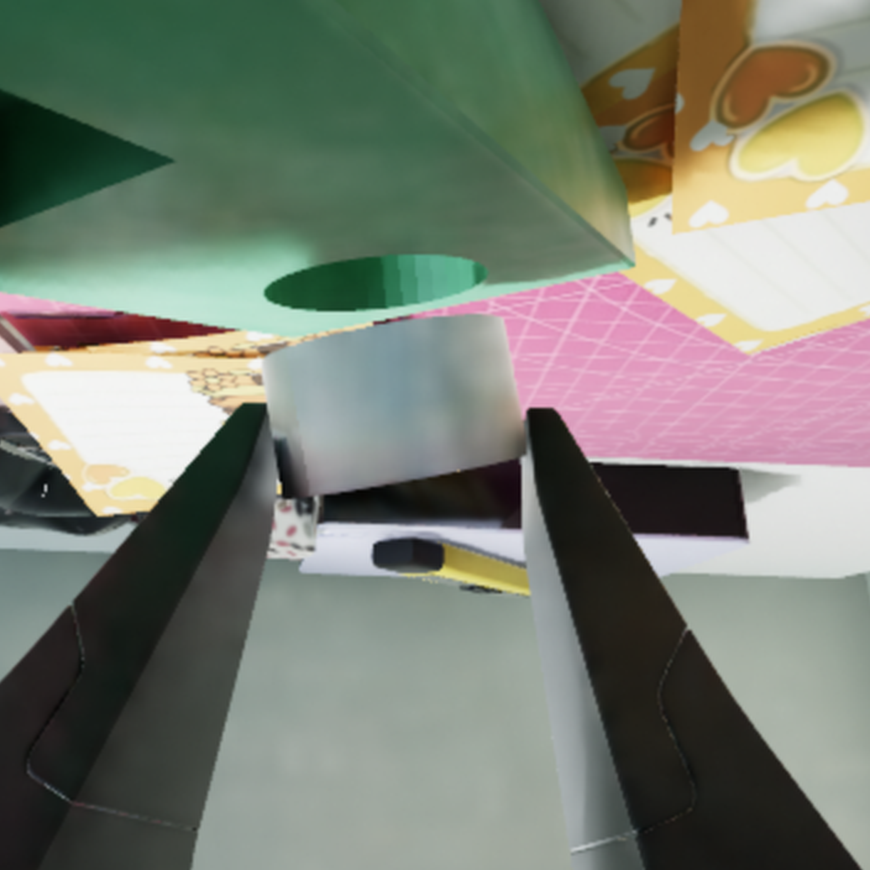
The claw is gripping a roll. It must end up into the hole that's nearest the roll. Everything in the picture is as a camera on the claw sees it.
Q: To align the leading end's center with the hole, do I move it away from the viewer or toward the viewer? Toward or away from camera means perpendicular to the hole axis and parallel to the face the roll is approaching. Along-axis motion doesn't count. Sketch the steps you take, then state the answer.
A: Leading end at [383, 344], hole at [376, 287]
Gap along the axis ≈ 10.9 mm
Pushed straight in, it lands at [375, 269]
Its miss has a component of 17.7 px toward the viewer
Scale that way ≈ 1.62 px/mm
Offset = 17.7 / 1.62 = 10.9 mm
Final answer: away
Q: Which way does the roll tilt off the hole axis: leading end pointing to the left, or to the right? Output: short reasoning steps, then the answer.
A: Leading end at [383, 344]
10 mm back along its center line: [395, 413]
If it were straight, that would be at [390, 414]
The difference has a component of 5.5 px to the right
At about 7.13 px/mm, that's 5.5 / 7.13 = 0.8 mm
Its rear end leans asin(0.8 / 10) = 5° that way, so its leading end points to the left
Final answer: left
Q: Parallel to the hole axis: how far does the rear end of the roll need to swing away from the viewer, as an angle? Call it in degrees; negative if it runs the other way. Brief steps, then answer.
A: If it were straight, the roll would be seen about 81° from end-on
It's seen about 82° from end-on
Its rear end leans 82 - 81 = 1° away from the viewer, so its leading end points toward the viewer
Final answer: -1
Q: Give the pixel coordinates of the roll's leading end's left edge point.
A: [261, 365]
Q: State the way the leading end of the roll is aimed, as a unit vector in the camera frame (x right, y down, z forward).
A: [-0.18, -0.98, 0.08]
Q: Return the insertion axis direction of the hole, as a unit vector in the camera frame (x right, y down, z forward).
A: [-0.10, -0.99, 0.10]
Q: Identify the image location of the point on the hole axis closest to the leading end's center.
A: [383, 355]
